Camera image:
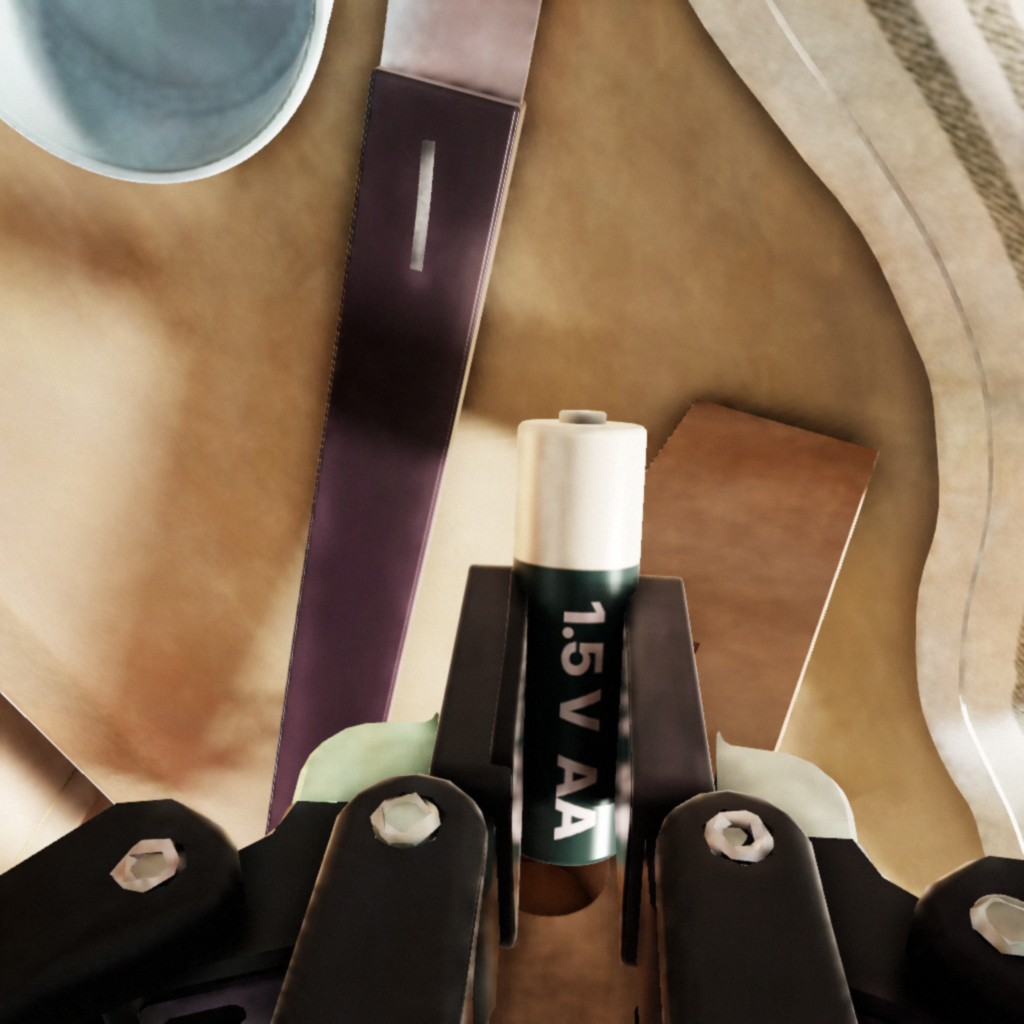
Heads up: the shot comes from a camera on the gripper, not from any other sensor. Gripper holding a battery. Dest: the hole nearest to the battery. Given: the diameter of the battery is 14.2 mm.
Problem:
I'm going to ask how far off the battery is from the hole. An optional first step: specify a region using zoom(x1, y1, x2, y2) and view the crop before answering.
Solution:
zoom(230, 300, 850, 920)
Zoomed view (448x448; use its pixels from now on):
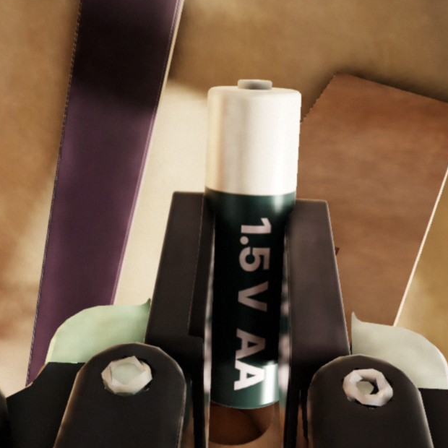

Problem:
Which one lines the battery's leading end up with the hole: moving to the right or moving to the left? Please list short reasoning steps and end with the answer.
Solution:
Leading end at (240, 392), hole at (227, 402)
Gap along the axis ≈ 3.1 mm
Pushed straight in, it lands at (238, 404)
Its miss has a component of 11.2 px to the right
Scale that way ≈ 6.12 px/mm
Offset = 11.2 / 6.12 = 1.8 mm
Final answer: Left

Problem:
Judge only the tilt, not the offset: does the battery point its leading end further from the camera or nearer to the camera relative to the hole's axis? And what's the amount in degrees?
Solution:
Nearer, 26°
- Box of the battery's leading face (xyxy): [197, 373, 284, 414]
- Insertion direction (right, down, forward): [-0.08, 0.81, 0.58]
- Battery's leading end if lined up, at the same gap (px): (229, 391)
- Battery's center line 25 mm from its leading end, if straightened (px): (260, 282)
